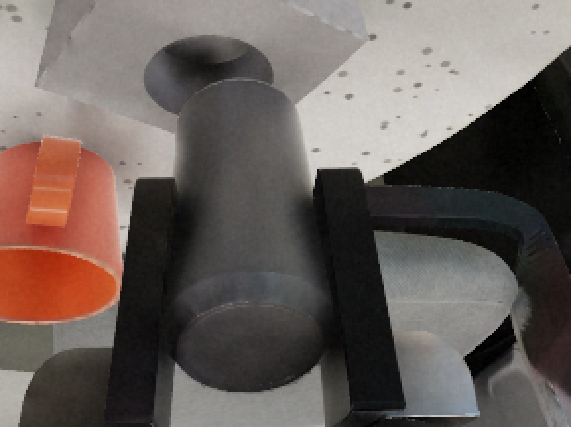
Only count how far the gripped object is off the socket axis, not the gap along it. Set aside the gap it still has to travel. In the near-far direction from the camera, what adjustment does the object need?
Move it nearer the camera.
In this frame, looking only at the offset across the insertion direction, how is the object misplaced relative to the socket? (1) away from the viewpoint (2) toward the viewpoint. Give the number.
1
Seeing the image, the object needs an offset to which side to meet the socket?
The left
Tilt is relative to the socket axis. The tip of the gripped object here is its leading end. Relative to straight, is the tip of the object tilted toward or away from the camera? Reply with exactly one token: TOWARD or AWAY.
AWAY
